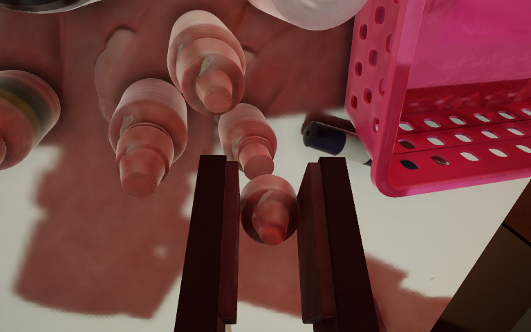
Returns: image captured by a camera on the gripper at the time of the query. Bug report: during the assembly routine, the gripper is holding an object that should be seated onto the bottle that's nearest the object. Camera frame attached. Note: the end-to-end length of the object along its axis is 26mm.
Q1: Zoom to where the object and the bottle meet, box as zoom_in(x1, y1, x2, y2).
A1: zoom_in(140, 90, 380, 330)
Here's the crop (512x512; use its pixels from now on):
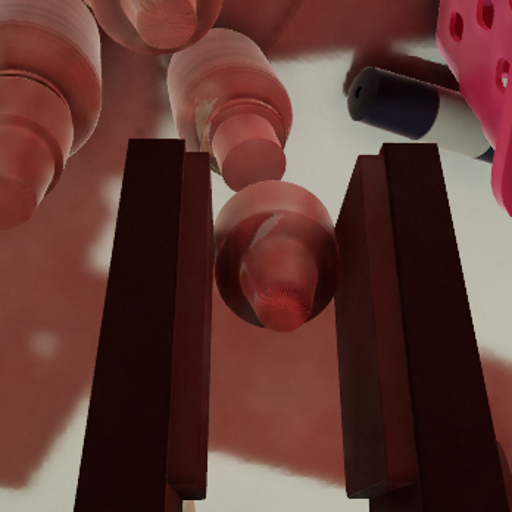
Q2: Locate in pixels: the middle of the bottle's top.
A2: (254, 167)
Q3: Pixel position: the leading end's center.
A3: (273, 238)
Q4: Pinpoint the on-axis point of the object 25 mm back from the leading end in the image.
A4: (283, 307)
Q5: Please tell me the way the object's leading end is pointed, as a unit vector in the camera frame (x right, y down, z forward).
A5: [-0.04, -0.22, 0.98]
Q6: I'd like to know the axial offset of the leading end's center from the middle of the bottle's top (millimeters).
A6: 28.5 mm
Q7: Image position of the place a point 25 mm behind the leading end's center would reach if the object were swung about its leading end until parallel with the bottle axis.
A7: (319, 357)
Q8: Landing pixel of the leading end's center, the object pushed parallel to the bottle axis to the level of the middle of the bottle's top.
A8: (239, 150)
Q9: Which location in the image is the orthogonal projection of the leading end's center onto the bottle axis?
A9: (290, 257)
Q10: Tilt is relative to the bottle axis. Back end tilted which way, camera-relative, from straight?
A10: Toward the camera.
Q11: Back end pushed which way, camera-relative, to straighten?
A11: Away from the camera.
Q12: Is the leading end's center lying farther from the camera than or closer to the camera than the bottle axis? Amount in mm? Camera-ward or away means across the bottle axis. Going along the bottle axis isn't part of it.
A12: closer, 4.8 mm
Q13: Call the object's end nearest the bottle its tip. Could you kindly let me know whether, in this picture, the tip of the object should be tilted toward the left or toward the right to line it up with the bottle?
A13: The tip should be tilted toward the left.
